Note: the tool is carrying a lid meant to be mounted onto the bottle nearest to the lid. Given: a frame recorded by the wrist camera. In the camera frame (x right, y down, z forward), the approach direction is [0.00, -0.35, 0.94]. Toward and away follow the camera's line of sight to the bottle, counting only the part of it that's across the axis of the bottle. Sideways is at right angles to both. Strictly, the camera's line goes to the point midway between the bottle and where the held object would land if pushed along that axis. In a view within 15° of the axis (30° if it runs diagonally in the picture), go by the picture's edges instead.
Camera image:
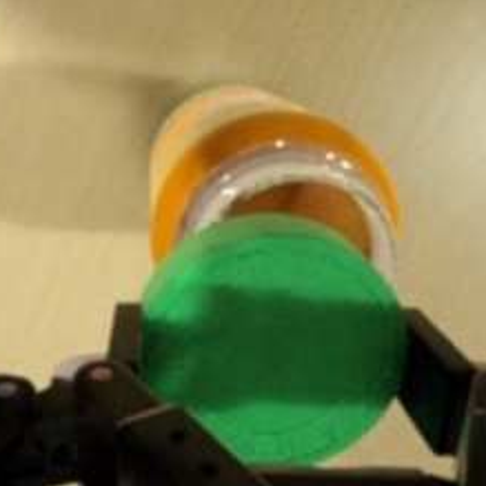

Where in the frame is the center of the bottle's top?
[296, 276]

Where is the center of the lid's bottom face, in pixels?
[258, 332]

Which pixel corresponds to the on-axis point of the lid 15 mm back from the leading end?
[268, 359]

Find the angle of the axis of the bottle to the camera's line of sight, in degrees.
25°

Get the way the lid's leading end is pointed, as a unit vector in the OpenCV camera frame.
[0.00, -0.37, 0.93]

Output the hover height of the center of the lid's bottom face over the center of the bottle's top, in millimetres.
14 mm

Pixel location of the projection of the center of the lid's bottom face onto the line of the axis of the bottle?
[308, 295]

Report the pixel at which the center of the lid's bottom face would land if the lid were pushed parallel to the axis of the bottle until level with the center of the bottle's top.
[250, 311]

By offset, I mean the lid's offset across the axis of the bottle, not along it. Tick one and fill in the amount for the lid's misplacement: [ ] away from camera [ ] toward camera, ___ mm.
Away from camera, 4 mm

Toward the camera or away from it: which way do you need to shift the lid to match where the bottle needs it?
Toward

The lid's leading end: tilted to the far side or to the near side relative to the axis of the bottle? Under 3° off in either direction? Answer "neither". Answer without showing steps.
neither
